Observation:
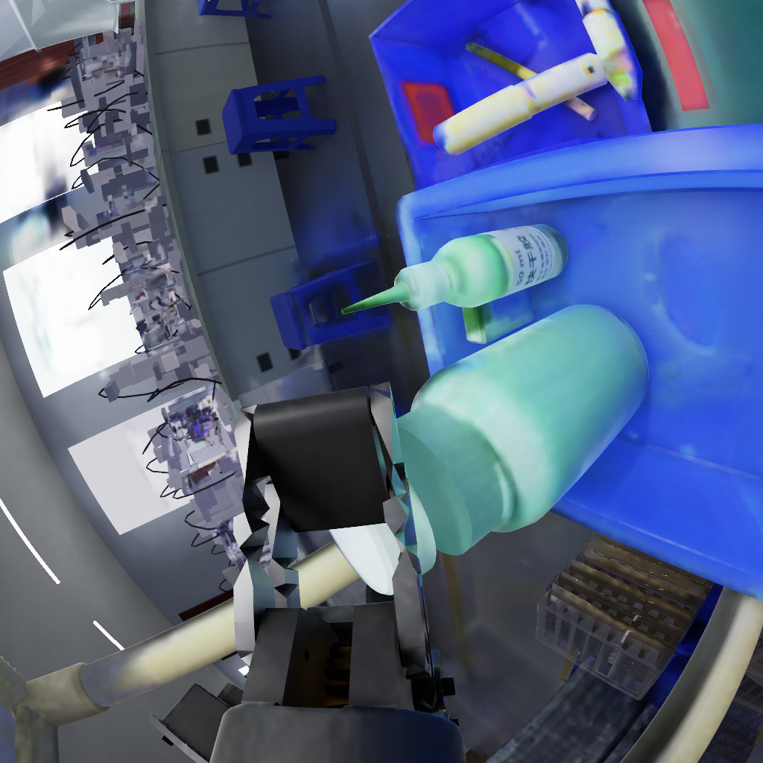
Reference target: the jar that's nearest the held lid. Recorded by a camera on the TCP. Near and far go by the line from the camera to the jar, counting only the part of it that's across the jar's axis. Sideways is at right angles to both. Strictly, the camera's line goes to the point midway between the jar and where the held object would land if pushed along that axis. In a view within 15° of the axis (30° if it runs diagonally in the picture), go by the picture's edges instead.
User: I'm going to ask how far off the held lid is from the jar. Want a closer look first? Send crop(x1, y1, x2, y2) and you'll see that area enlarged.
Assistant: crop(260, 370, 540, 650)
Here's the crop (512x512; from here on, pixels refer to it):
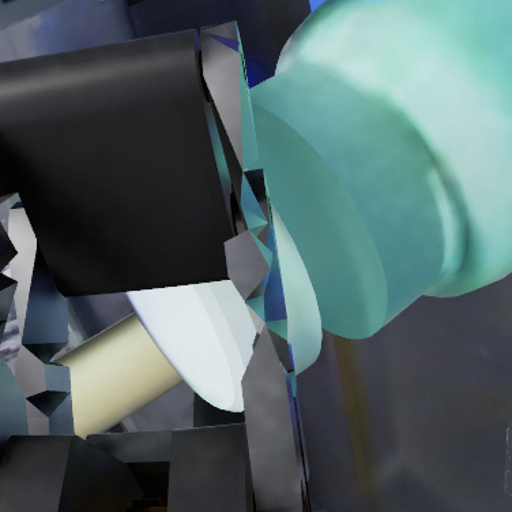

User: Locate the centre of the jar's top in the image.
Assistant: (287, 225)

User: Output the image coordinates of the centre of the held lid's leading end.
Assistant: (224, 244)

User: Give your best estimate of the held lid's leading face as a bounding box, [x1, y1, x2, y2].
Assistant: [147, 108, 322, 368]

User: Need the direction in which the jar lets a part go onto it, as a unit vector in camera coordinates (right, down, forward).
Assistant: [0.81, -0.38, 0.46]

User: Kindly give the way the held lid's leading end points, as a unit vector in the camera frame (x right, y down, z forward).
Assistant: [0.82, -0.34, 0.46]

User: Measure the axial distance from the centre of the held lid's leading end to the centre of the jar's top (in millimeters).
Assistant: 11.2 mm

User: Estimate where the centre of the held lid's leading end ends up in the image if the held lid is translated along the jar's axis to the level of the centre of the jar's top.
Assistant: (263, 220)

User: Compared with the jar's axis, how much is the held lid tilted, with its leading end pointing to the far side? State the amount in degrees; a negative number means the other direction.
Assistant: 1.3

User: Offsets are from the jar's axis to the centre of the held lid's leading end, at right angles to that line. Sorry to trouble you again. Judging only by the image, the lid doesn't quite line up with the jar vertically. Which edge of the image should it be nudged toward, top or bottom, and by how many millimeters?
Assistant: Bottom, 3.9 mm

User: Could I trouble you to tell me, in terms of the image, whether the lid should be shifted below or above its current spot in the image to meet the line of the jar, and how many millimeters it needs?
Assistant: Below, 3.9 mm

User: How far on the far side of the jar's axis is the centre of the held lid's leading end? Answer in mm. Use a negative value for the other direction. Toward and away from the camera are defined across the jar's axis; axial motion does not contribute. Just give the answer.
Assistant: 9.6

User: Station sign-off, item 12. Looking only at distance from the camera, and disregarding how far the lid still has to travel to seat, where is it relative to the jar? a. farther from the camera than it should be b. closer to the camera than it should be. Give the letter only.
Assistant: a

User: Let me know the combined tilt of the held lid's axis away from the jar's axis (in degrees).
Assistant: 2.3°
